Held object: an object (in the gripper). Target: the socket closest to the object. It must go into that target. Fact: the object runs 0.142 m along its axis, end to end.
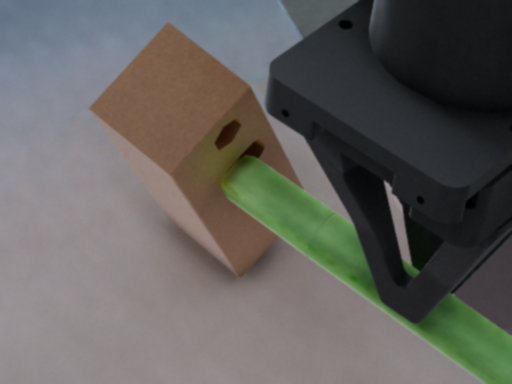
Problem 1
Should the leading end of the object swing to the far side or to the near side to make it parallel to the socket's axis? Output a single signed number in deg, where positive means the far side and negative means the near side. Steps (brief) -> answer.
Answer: Leading end at (233, 171)
50 mm back along its center line: (353, 257)
If it were straight, that would be at (348, 264)
The difference has a component of 1.1 px to the near side
At about 1.04 px/mm, that's 1.1 / 1.04 = 1.1 mm
Its back end leans asin(1.1 / 50) = 1° that way, so its leading end points to the far side
Final answer: -1
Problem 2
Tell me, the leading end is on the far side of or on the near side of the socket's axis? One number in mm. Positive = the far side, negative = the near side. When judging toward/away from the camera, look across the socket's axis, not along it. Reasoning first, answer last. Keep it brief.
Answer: Leading end at (233, 171), socket at (244, 162)
Gap along the axis ≈ 0.7 mm
Pushed straight in, it lands at (231, 170)
Its miss has a component of 4.9 px to the near side
Scale that way ≈ 1.22 px/mm
Offset = 4.9 / 1.22 = 4.0 mm
Final answer: -4.0
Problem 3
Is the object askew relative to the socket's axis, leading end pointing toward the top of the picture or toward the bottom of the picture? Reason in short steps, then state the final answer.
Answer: Leading end at (233, 171)
50 mm back along its center line: (353, 257)
If it were straight, that would be at (348, 264)
The difference has a component of 8.7 px toward the top of the picture
At about 3.22 px/mm, that's 8.7 / 3.22 = 2.7 mm
Its back end leans asin(2.7 / 50) = 3° that way, so its leading end points toward the bottom of the picture
Final answer: Down
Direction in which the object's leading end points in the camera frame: [-0.75, -0.53, 0.40]
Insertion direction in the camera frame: [-0.72, -0.58, 0.38]
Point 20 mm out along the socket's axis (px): (289, 198)
